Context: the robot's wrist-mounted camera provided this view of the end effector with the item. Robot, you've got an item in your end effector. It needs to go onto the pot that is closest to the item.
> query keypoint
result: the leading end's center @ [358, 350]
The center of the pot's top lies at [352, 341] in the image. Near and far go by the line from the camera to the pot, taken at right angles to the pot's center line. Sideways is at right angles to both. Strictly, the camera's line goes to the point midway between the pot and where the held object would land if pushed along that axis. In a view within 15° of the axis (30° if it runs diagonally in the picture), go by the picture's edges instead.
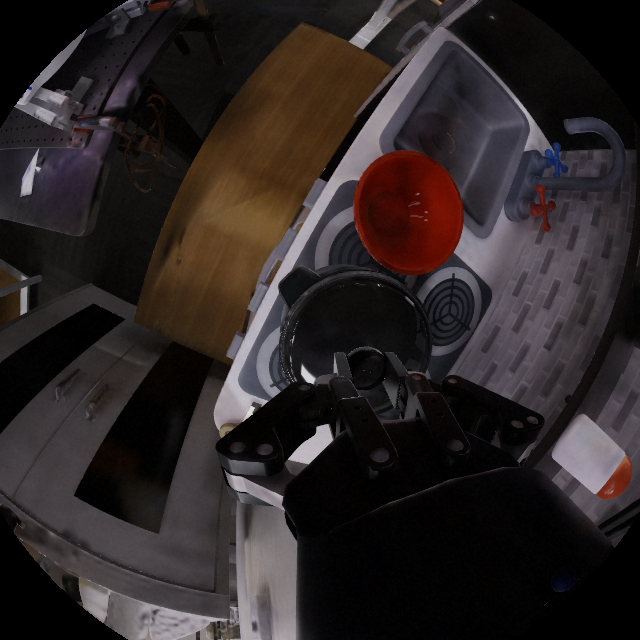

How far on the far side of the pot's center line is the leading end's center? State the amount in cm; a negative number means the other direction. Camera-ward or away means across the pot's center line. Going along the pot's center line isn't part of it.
-0.13

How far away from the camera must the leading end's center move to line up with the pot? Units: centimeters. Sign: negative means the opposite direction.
0.13

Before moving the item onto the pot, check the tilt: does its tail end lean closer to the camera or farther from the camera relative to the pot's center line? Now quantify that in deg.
10° closer

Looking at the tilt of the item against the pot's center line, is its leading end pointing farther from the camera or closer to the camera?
Farther

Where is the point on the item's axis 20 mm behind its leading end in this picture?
[362, 361]

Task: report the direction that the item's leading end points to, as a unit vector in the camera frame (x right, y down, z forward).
[0.00, -0.26, 0.97]

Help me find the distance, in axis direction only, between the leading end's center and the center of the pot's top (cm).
1.89

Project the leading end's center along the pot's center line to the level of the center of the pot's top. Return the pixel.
[351, 340]
